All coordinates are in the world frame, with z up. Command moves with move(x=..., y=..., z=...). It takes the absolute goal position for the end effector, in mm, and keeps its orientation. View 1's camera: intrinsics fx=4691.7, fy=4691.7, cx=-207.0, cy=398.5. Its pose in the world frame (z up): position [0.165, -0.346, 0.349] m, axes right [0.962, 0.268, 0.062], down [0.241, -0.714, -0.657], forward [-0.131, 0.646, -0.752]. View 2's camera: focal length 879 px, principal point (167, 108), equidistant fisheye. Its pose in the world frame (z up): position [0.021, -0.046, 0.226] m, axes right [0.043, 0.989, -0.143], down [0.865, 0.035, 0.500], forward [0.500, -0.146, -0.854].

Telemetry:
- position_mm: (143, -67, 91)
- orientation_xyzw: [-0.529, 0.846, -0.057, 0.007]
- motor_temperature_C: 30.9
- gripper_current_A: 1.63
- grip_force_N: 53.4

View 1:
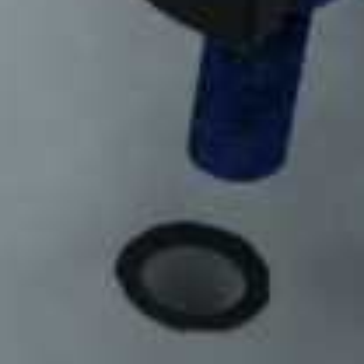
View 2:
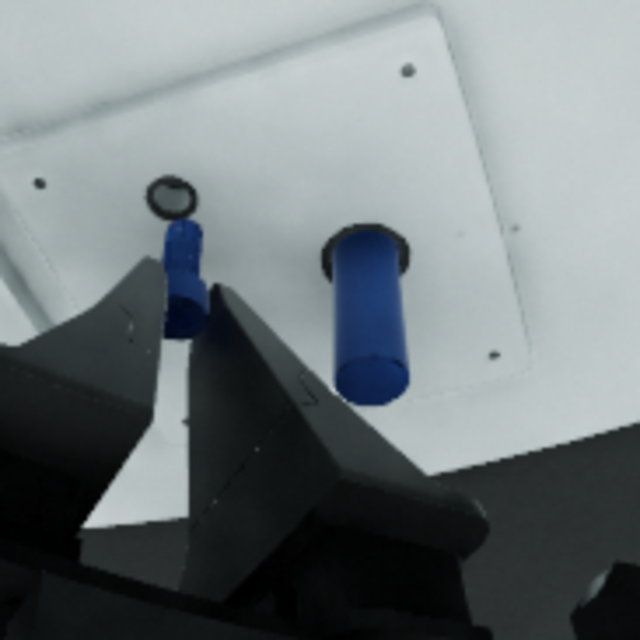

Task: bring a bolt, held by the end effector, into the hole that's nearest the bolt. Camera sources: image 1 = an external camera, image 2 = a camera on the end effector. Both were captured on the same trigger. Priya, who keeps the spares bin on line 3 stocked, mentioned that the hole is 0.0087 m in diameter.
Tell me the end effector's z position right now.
91
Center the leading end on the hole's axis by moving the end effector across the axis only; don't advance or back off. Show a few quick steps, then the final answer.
Now at (143, -67, 91)
Move by (-1, -4, 0)
x: 143 - 1 = 142
y: -67 - 4 = -71
z: 91 + 0 = 91
=> move(x=142, y=-71, z=91)
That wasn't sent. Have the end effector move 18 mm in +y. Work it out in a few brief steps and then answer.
Now at (143, -67, 91)
Move by (0, 18, 0)
x: 143 + 0 = 143
y: -67 + 18 = -49
z: 91 + 0 = 91
=> move(x=143, y=-49, z=91)
